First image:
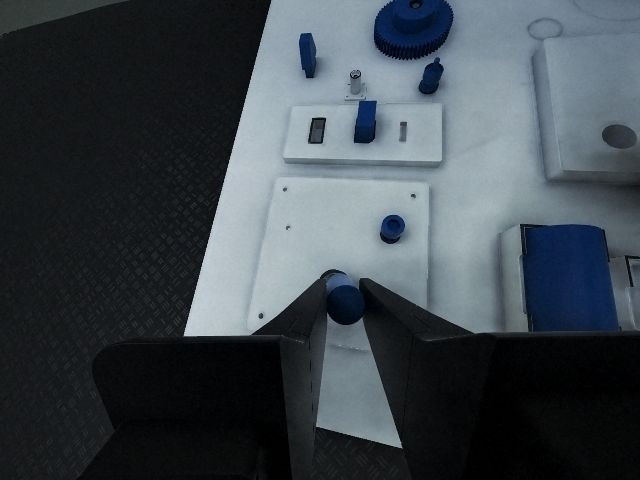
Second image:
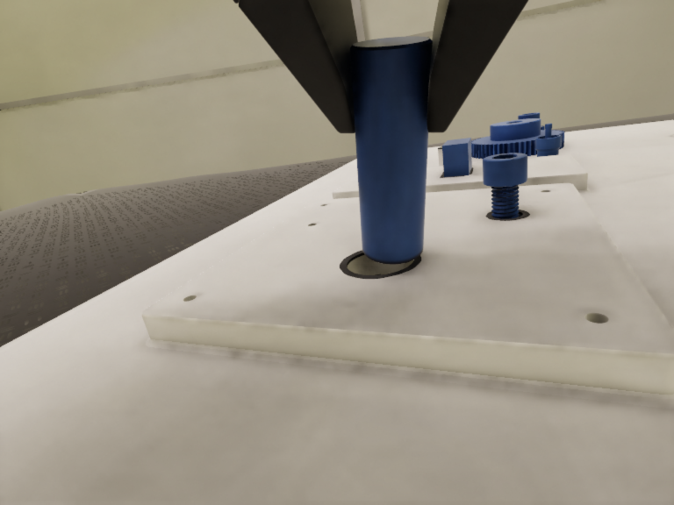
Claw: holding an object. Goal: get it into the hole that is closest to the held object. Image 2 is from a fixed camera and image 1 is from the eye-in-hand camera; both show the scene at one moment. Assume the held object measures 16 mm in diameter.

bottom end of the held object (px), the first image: [339, 286]
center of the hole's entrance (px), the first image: [334, 287]
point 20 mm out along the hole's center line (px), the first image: [330, 285]
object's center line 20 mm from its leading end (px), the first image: [341, 292]
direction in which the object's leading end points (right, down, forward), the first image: [0.04, 0.05, 1.00]
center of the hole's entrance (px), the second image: [379, 261]
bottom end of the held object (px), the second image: [392, 248]
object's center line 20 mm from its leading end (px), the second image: [391, 177]
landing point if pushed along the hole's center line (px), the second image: [393, 259]
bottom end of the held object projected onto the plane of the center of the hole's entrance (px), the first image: [340, 286]
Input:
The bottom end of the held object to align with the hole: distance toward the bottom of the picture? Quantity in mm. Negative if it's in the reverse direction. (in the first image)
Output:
0
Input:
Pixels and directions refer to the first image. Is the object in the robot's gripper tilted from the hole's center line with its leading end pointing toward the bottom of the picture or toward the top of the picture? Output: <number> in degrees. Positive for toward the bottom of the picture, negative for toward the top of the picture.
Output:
-12
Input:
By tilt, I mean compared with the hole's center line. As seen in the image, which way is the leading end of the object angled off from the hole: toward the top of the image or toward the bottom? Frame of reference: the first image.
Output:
top
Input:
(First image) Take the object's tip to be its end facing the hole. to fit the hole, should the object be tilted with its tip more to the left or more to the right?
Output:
right
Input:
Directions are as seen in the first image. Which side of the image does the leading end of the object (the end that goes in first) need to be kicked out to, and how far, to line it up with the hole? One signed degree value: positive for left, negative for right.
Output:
-7°
